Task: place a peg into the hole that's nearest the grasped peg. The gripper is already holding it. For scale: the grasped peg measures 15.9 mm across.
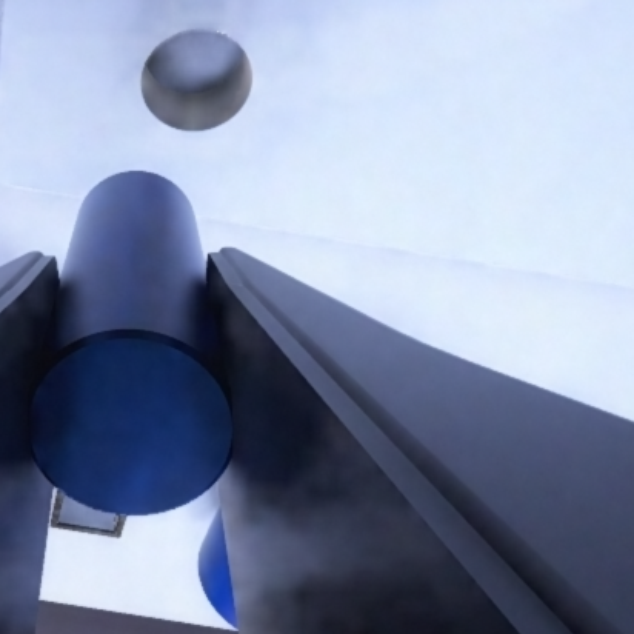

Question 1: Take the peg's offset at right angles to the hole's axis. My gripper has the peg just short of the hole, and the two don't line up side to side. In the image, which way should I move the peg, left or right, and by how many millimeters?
Right, 9.1 mm

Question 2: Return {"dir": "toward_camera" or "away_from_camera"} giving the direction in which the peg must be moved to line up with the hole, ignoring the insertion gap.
{"dir": "toward_camera"}

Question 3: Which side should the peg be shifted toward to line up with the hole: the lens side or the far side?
the lens side

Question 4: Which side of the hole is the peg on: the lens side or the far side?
the far side

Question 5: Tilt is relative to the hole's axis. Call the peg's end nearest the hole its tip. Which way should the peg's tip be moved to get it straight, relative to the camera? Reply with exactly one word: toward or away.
toward
